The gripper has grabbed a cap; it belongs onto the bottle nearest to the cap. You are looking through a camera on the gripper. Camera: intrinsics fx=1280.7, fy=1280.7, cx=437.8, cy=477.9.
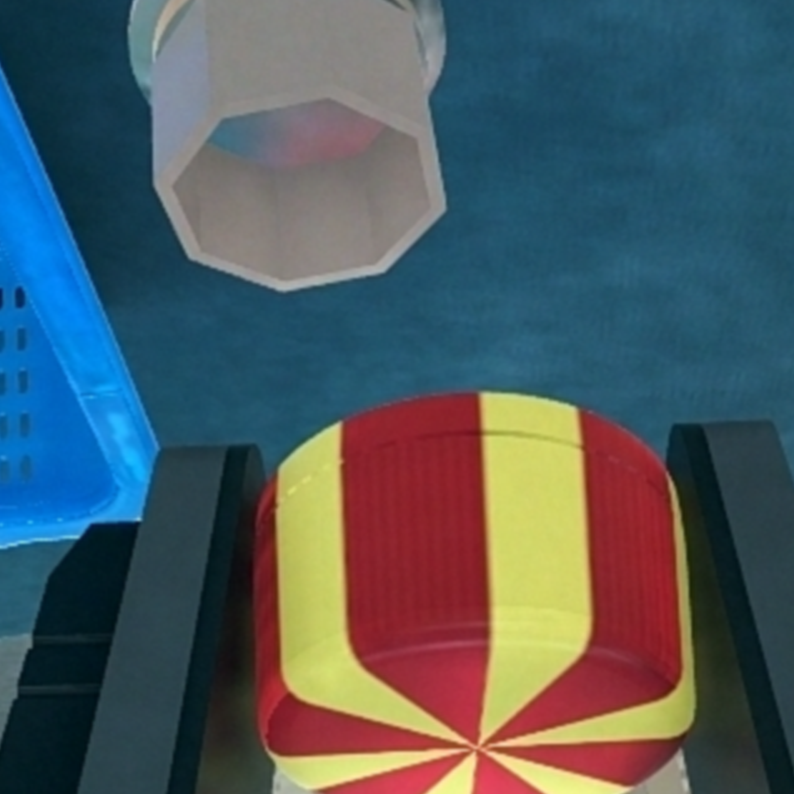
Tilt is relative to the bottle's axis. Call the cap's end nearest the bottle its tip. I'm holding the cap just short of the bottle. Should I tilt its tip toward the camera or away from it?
Toward the camera.

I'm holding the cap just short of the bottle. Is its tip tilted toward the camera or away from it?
Away from the camera.

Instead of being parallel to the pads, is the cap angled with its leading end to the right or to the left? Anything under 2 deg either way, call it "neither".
neither

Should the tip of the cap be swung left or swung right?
It should be swung left.

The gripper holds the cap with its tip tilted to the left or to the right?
The tip is tilted to the right.

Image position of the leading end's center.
(467,529)

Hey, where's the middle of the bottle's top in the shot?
(305,197)

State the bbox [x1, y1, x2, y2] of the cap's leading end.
[257, 388, 676, 638]

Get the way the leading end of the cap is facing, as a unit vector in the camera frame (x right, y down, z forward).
[-0.03, -0.79, 0.62]

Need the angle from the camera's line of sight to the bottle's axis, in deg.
47

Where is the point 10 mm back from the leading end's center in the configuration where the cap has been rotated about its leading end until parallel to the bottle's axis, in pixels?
(486,651)

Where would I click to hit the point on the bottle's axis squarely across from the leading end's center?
(340,545)

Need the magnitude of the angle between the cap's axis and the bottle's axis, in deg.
10
